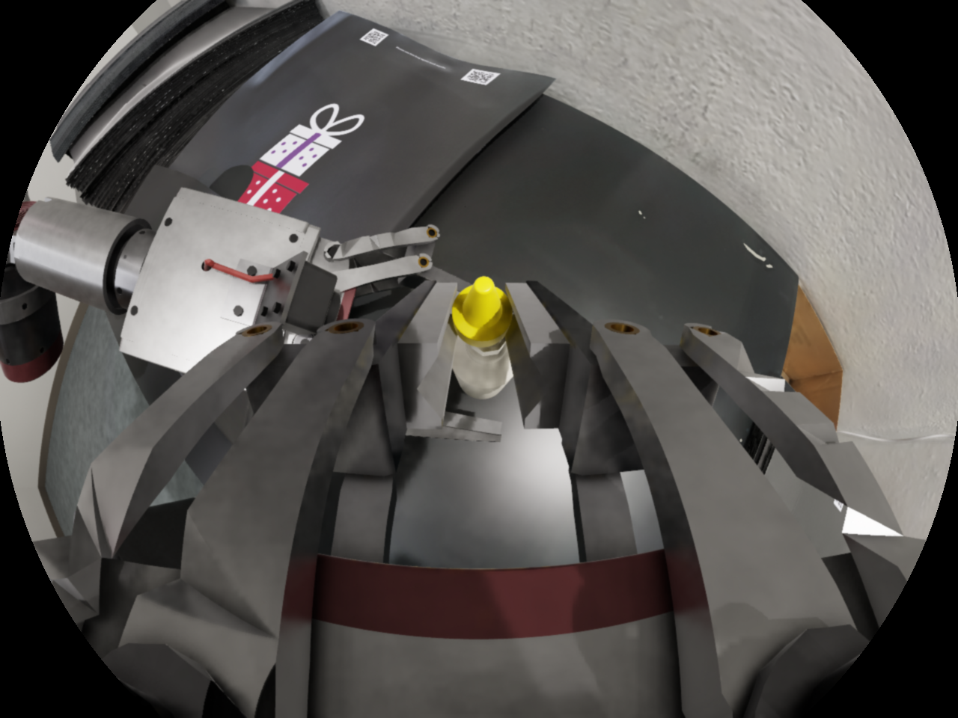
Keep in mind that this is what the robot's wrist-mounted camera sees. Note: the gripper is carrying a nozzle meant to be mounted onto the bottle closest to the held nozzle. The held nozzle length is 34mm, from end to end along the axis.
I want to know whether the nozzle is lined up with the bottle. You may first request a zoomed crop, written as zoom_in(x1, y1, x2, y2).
zoom_in(430, 280, 540, 390)
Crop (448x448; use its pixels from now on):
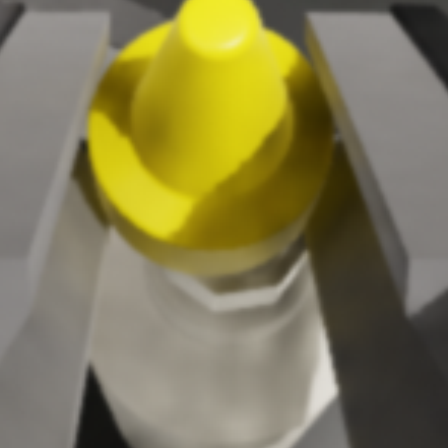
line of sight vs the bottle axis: 15 degrees
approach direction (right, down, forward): [-0.01, 0.17, 0.98]
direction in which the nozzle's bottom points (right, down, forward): [-0.01, 0.17, 0.99]
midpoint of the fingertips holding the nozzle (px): [207, 120]
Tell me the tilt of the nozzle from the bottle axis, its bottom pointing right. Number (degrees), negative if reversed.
0
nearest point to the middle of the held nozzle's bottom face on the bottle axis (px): [239, 191]
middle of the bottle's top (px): [235, 215]
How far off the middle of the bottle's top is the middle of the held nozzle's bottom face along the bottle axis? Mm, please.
Hard to tell when looking along the axis: about 5 to 18 mm. A side view would help.
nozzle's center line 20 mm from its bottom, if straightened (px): [214, 90]
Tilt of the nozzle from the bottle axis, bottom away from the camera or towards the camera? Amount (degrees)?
0 degrees
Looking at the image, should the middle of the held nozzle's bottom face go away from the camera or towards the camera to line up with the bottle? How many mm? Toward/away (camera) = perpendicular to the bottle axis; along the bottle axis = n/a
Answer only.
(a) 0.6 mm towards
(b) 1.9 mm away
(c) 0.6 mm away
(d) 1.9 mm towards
d
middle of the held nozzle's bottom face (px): [208, 167]
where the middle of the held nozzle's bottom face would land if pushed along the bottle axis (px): [206, 192]
